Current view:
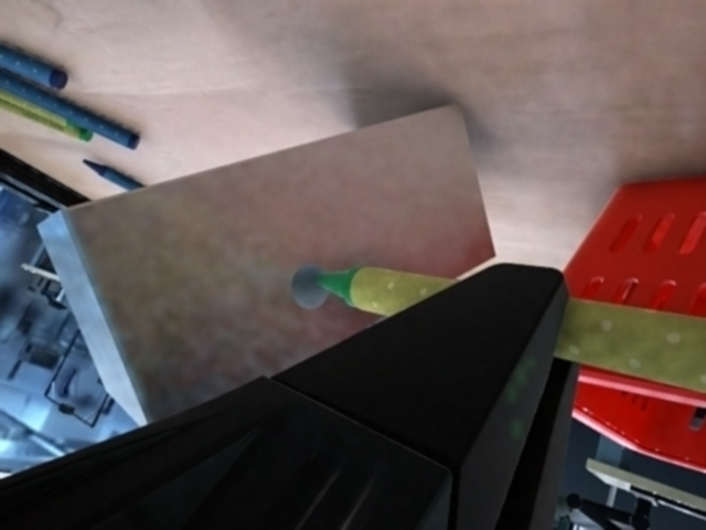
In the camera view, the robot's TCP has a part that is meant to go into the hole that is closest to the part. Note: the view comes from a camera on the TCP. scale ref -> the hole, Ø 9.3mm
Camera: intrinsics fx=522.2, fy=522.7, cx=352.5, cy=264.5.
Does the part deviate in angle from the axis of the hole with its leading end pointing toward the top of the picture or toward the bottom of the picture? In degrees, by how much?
5° up

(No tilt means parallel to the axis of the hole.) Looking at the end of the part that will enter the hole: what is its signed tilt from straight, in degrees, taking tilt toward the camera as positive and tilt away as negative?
7°

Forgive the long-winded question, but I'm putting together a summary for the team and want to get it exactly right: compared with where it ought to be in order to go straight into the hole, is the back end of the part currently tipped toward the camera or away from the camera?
Away

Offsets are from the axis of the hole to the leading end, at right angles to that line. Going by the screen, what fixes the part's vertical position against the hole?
Bring it lower

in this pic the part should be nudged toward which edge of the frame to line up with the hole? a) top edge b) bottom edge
b
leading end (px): x=319, y=279
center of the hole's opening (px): x=311, y=286
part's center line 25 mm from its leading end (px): x=410, y=297
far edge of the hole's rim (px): x=329, y=287
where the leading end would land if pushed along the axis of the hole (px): x=311, y=278
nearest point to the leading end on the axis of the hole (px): x=318, y=287
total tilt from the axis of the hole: 9°
